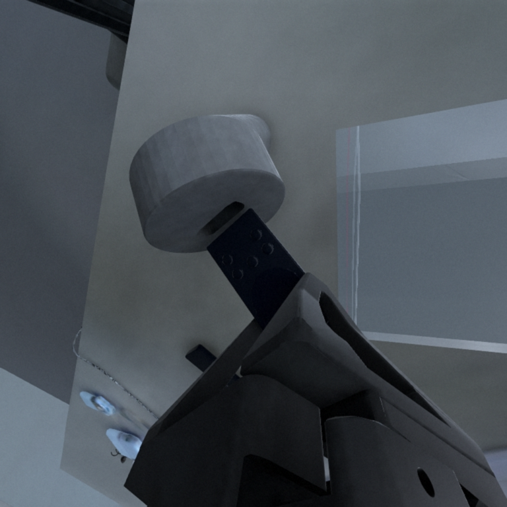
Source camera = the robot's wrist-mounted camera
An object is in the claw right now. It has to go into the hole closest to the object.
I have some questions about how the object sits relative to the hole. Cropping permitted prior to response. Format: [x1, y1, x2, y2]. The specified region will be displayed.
[160, 150, 340, 330]
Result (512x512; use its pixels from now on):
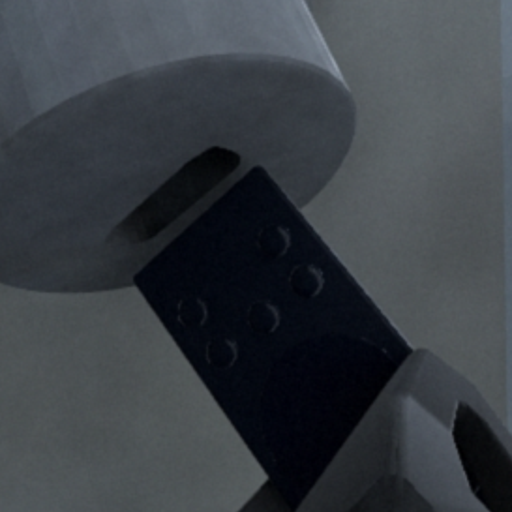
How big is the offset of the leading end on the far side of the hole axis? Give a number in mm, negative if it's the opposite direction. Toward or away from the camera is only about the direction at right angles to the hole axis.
-0.1
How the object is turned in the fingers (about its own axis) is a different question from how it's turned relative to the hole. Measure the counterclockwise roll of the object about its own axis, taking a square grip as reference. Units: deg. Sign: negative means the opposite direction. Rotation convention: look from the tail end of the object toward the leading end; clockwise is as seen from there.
-18
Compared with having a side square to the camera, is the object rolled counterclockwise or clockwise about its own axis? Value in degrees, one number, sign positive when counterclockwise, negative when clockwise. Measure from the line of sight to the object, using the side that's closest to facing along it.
12
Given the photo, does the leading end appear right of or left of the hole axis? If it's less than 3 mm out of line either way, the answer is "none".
right
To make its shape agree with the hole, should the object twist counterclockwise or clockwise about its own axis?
counterclockwise
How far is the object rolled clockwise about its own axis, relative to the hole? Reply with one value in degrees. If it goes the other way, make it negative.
19
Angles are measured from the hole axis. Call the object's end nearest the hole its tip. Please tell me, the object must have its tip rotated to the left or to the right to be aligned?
To the right.
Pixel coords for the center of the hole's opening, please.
[171, 200]
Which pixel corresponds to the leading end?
[200, 224]
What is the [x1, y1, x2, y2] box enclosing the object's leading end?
[130, 162, 264, 279]
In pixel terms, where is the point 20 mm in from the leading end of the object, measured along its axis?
[252, 293]
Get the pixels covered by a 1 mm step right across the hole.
4.4
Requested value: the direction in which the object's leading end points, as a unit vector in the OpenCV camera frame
[-0.58, -0.76, 0.28]
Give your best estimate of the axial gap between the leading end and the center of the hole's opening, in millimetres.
8.0
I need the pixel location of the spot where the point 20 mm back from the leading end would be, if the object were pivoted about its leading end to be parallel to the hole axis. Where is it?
[231, 304]
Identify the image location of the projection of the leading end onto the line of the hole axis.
[183, 231]
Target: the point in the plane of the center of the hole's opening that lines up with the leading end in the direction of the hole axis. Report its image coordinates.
[188, 194]
